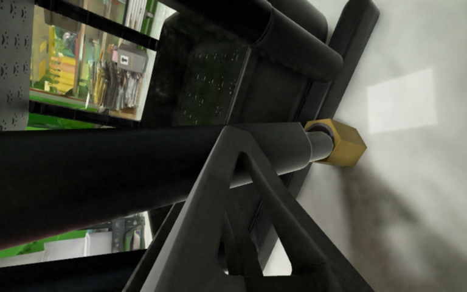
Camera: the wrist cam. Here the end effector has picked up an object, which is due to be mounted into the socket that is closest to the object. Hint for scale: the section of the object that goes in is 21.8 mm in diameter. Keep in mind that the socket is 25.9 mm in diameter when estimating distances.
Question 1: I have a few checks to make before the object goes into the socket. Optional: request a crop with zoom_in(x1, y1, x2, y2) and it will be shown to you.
zoom_in(260, 90, 390, 220)
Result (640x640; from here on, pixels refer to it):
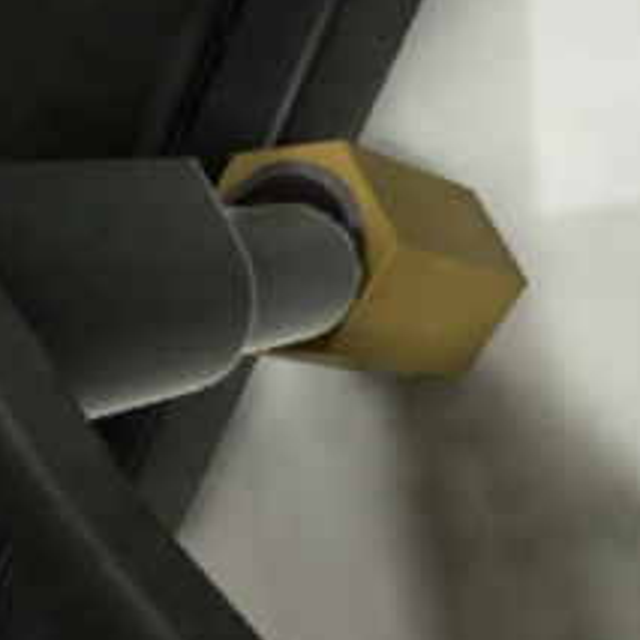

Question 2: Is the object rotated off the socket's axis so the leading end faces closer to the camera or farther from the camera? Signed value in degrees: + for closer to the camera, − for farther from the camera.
-7.1

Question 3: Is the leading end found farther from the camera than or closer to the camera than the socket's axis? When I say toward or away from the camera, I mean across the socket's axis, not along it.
closer

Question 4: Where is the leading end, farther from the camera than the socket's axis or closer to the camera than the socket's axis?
closer

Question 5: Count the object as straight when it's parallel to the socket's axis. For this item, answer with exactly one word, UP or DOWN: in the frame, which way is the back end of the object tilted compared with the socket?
DOWN
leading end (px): [293, 270]
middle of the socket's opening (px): [277, 247]
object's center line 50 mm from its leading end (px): [86, 304]
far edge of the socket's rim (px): [216, 232]
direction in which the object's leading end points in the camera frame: [0.79, -0.09, 0.60]
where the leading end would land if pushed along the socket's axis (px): [325, 278]
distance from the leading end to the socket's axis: 10.7 mm
